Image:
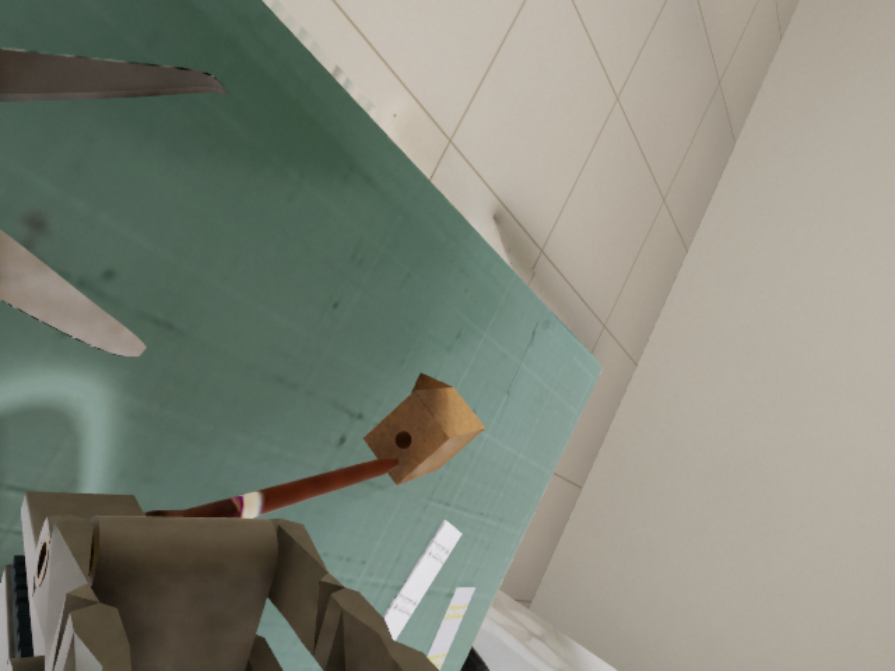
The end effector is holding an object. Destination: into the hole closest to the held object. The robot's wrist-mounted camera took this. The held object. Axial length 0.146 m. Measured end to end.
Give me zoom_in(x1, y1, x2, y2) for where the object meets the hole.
zoom_in(330, 370, 470, 510)
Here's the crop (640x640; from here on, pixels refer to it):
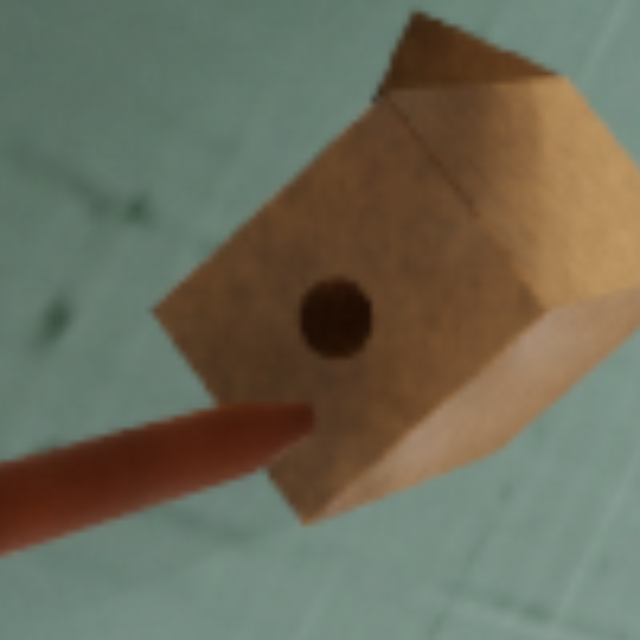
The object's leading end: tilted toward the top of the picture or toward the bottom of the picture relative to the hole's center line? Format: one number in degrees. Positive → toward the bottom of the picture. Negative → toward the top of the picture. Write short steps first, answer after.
Leading end at (299, 420)
30 mm back along its center line: (136, 471)
If it were straight, that would be at (133, 472)
The difference has a component of 0.4 px toward the bottom of the picture
At about 12.44 px/mm, that's 0.4 / 12.44 = 0.0 mm
Its tail end leans asin(0.0 / 30) = 0° that way
So: 0
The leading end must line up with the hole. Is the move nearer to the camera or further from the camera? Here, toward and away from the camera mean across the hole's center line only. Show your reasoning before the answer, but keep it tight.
Leading end at (299, 420), hole at (335, 318)
Gap along the axis ≈ 6.4 mm
Pushed straight in, it lands at (329, 411)
Its miss has a component of 29.0 px further from the camera
Scale that way ≈ 9.59 px/mm
Offset = 29.0 / 9.59 = 3.0 mm
So: nearer
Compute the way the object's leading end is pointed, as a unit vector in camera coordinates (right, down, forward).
[0.36, 0.05, 0.93]
